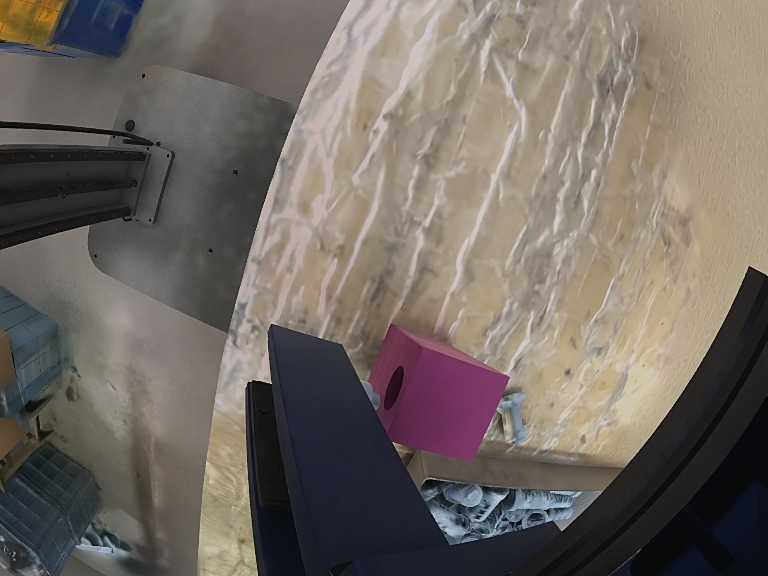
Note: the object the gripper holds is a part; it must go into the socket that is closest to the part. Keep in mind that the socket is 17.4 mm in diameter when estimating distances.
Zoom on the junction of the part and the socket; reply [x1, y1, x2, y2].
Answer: [300, 320, 460, 480]
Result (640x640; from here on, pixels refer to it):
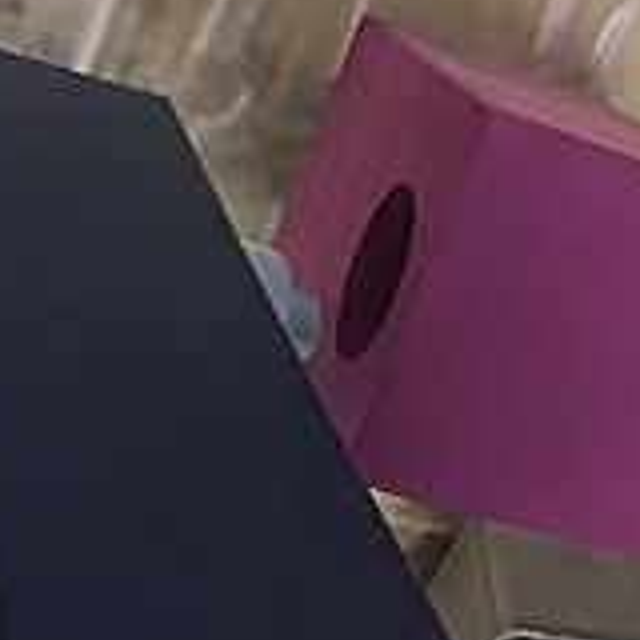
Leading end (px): (301, 340)
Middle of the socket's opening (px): (373, 273)
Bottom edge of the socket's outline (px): (343, 364)
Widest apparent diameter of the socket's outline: 192 px
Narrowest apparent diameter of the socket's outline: 52 px
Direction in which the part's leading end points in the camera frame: [0.88, 0.38, 0.28]
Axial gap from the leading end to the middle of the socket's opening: 4 mm
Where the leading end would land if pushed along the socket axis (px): (342, 352)

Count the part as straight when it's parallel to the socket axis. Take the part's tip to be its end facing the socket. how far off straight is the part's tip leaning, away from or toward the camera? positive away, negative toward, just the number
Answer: +8°

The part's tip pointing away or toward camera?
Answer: away
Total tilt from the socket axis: 8°
